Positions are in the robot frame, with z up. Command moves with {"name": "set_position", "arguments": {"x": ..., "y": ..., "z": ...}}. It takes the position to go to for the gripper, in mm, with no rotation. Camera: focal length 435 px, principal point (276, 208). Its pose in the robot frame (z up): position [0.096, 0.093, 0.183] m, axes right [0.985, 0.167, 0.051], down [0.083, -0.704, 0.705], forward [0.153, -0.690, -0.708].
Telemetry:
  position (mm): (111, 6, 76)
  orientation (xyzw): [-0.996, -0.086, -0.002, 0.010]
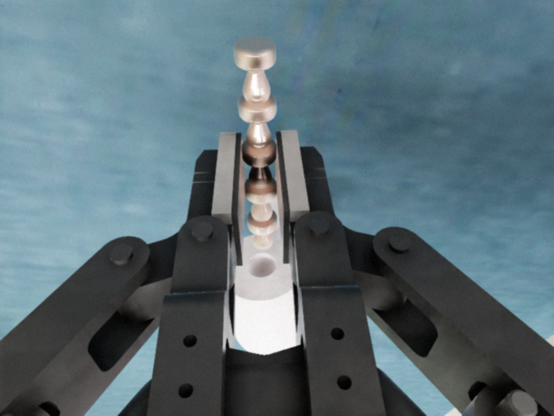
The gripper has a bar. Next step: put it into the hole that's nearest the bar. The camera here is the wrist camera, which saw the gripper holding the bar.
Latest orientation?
[-0.996, -0.086, -0.002, 0.010]
